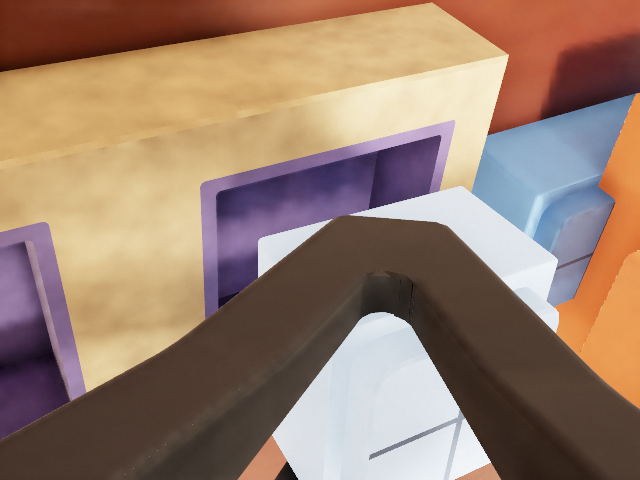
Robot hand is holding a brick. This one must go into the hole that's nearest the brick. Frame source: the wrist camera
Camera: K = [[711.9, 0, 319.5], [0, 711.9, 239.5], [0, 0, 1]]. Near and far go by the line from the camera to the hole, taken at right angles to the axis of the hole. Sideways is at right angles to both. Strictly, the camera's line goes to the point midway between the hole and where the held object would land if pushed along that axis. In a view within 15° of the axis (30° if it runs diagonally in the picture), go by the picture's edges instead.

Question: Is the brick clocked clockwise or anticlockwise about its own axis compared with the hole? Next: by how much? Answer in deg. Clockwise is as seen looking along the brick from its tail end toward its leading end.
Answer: clockwise, 1°
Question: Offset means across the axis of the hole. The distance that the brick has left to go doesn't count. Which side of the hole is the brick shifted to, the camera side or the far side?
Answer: The far side, 2 mm.
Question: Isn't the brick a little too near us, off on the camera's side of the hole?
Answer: No
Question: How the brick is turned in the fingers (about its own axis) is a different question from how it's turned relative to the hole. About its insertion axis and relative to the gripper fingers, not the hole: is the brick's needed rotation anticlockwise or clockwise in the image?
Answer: anticlockwise
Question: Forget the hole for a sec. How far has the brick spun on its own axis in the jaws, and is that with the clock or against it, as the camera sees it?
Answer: 2 degrees with the clock
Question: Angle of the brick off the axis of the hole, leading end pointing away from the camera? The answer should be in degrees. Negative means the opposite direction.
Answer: +6
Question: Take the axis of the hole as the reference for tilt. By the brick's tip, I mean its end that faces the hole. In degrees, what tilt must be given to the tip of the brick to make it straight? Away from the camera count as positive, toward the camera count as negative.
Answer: -6°
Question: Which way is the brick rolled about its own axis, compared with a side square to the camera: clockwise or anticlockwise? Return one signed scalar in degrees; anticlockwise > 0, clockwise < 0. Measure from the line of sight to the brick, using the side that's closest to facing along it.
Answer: -34
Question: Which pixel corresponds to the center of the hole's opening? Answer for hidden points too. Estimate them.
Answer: x=326, y=257
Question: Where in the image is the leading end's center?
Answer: x=358, y=302
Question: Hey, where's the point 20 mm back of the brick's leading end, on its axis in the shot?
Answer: x=440, y=396
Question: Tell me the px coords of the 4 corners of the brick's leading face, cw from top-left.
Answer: x=257, y=237, x=462, y=184, x=432, y=349, x=258, y=414
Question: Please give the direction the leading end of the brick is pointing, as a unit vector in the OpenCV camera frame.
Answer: [-0.47, -0.52, 0.71]
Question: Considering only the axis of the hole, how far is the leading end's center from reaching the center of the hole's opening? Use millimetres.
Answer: 9 mm
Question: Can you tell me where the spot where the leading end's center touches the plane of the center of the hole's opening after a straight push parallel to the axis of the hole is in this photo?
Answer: x=328, y=264
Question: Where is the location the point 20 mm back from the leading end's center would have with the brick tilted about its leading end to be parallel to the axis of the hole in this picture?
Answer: x=439, y=407
